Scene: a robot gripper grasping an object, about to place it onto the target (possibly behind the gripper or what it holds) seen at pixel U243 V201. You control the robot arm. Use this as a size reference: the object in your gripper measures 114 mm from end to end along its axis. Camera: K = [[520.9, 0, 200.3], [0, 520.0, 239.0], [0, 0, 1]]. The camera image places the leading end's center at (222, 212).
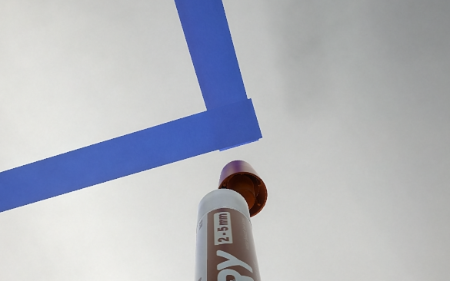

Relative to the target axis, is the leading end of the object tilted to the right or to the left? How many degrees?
Right, 1°
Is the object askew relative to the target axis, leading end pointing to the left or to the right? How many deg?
Right, 1°
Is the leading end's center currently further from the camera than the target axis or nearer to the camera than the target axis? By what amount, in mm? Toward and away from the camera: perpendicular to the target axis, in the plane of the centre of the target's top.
Nearer, 2 mm
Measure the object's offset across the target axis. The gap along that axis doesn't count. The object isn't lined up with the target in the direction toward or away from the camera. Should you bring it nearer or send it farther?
Farther
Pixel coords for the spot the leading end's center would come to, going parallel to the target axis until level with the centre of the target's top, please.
(221, 198)
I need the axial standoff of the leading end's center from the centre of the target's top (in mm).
13 mm
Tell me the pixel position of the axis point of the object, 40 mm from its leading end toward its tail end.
(226, 268)
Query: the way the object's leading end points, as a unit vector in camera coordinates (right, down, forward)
[0.01, -0.44, 0.90]
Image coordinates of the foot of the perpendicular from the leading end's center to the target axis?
(246, 214)
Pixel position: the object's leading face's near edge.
(218, 188)
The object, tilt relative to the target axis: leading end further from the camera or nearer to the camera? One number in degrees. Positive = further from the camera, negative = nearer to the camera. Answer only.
0
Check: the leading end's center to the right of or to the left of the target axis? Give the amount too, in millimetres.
Left, 8 mm
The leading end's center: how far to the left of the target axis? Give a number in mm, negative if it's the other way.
8
